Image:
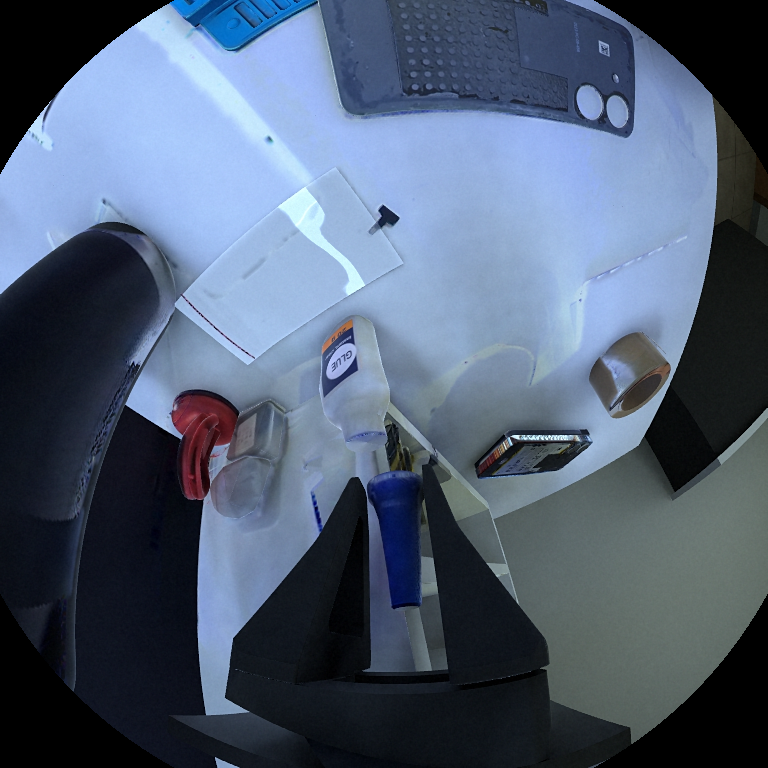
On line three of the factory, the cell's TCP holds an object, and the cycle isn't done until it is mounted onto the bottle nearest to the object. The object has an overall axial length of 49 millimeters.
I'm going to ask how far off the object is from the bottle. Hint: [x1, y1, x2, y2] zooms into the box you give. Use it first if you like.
[230, 380, 490, 640]
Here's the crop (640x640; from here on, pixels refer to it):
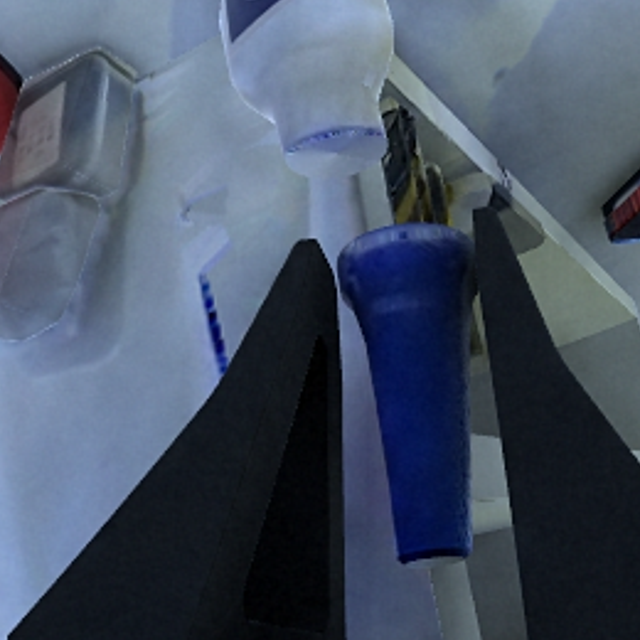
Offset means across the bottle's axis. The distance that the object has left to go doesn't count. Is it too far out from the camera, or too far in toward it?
Too far out from the camera, 3.2 mm.
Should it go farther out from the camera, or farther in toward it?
Farther in toward the camera, 3.2 mm.
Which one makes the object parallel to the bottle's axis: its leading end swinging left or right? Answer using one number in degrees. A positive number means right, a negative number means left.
-4
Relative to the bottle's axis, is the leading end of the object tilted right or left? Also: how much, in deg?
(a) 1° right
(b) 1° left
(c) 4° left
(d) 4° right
d
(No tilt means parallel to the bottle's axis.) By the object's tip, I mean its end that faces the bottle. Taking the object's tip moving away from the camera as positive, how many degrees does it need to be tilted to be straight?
-10°
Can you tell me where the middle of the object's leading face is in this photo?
(407, 259)
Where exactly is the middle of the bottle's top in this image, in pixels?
(336, 154)
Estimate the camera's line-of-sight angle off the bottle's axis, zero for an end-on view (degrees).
58°
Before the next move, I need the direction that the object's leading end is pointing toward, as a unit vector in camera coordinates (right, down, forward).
[-0.07, -0.61, 0.79]
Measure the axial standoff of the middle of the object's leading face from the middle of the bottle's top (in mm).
20.2 mm
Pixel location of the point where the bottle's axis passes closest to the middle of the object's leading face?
(352, 260)
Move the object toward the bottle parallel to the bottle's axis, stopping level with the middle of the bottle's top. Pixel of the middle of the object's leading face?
(386, 155)
